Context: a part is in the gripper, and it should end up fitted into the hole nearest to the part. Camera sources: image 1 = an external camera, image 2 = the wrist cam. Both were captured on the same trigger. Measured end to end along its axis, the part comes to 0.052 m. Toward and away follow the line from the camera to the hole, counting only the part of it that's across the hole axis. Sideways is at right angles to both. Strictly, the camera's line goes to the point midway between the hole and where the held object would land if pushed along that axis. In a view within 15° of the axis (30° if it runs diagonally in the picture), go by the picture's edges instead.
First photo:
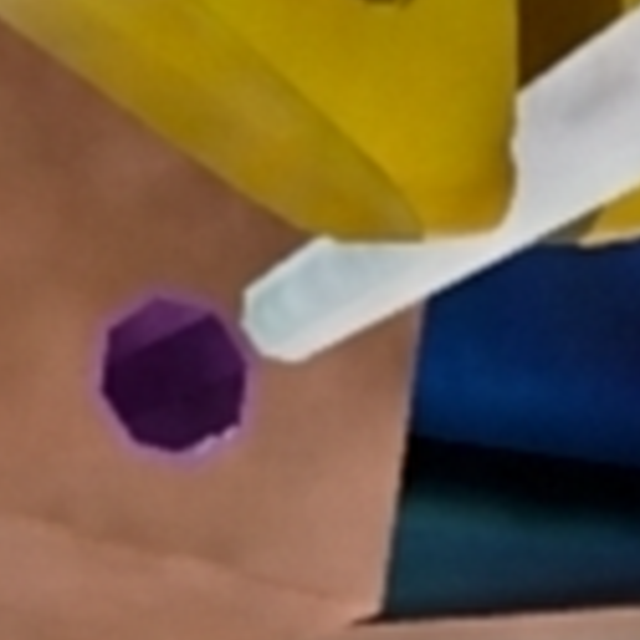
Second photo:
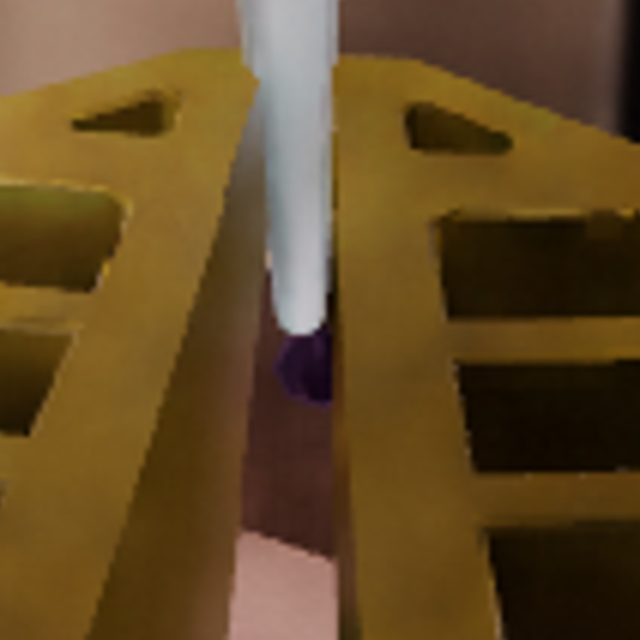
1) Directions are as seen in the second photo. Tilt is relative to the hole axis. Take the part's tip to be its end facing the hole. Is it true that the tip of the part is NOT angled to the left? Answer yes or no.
no
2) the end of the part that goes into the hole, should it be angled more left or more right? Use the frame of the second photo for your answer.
right
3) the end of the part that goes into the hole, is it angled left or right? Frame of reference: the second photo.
left
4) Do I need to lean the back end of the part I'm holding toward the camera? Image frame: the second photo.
No.
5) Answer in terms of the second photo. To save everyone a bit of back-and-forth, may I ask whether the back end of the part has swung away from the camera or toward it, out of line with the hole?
Toward
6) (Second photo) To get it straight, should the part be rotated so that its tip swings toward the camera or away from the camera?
Toward the camera
